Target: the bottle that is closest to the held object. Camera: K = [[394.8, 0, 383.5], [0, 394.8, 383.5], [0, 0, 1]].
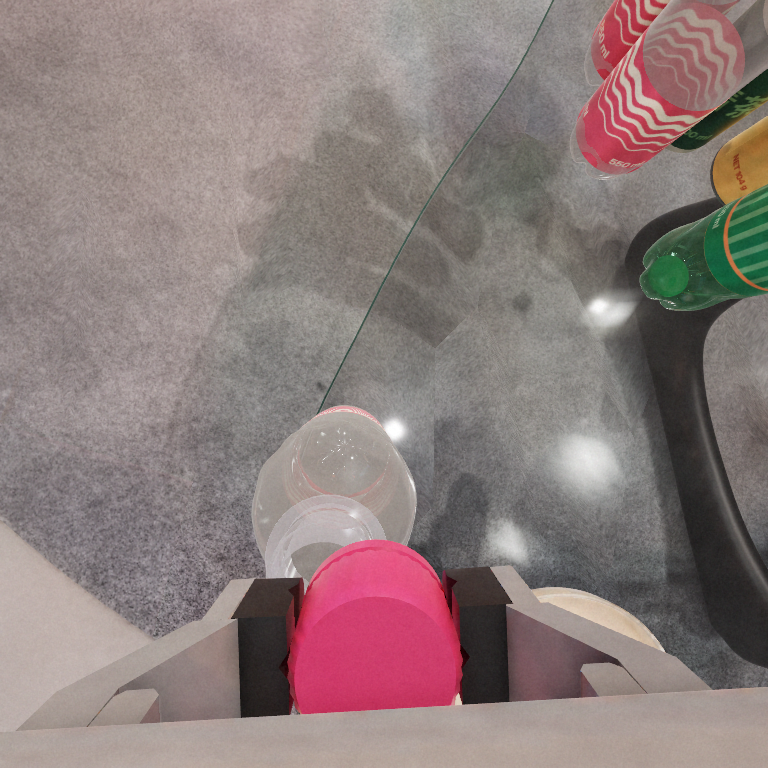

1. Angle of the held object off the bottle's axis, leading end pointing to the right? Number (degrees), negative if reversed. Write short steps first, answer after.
Leading end at [375, 611]
10 mm back along its center line: [375, 641]
If it were straight, that would be at [377, 641]
The difference has a component of 2.4 px to the left
At about 5.24 px/mm, that's 2.4 / 5.24 = 0.5 mm
Its tail end leans asin(0.5 / 10) = 3° that way, so its leading end points to the right
Answer: 3

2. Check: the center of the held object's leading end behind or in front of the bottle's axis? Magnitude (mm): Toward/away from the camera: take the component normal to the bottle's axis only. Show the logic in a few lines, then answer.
Leading end at [375, 611], bottle at [322, 590]
Gap along the axis ≈ 4.6 mm
Pushed straight on, it lands at [374, 599]
Its miss has a component of 10.3 px away from the viewer
Scale that way ≈ 4.44 px/mm
Offset = 10.3 / 4.44 = 2.3 mm
Answer: Behind, 2.3 mm

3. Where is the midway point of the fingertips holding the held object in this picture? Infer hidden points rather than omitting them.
[374, 602]

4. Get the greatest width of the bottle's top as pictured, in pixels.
116 px

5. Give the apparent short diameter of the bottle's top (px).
110 px

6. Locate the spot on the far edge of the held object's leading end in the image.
[372, 683]

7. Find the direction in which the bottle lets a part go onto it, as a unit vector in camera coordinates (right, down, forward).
[-0.07, 0.01, 1.00]

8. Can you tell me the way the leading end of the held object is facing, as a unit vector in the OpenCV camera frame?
[-0.03, 0.00, 1.00]
